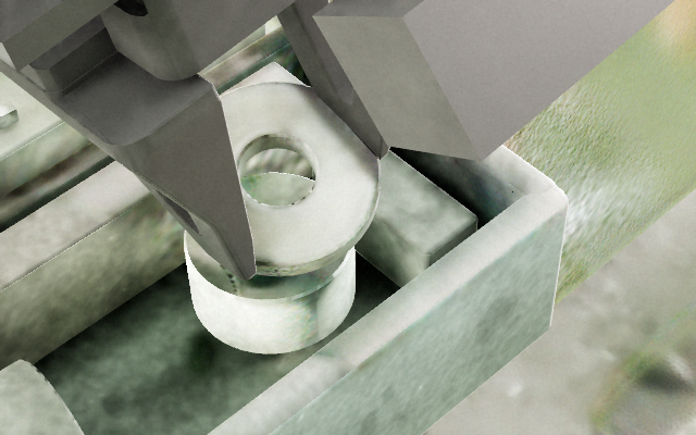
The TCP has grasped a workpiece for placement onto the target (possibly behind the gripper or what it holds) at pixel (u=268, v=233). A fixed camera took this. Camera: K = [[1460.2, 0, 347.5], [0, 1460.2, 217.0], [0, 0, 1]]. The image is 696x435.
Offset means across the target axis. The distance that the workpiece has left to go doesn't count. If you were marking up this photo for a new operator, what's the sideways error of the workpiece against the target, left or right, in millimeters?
Right, 3.1 mm
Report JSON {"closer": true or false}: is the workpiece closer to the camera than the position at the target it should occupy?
{"closer": false}
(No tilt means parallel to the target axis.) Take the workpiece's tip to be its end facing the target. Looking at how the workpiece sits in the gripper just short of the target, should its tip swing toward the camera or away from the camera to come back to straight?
Its tip should swing 16° toward the camera.
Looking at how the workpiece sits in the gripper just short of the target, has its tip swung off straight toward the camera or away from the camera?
Its tip has swung 16° away from the camera.
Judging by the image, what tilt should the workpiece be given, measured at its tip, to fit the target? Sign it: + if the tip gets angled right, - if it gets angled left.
2°
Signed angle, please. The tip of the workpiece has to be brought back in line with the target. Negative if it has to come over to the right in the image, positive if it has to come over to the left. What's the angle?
-2°
